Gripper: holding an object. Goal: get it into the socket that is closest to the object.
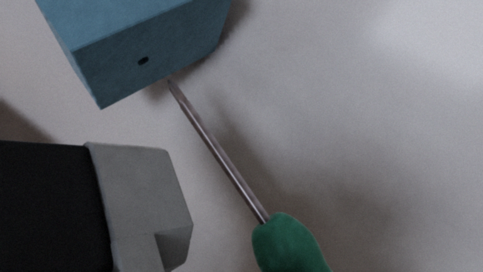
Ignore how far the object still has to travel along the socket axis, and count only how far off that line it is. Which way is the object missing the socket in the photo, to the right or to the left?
It's missing it to the right.
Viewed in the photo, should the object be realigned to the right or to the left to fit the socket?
Left
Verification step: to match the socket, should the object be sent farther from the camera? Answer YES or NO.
YES
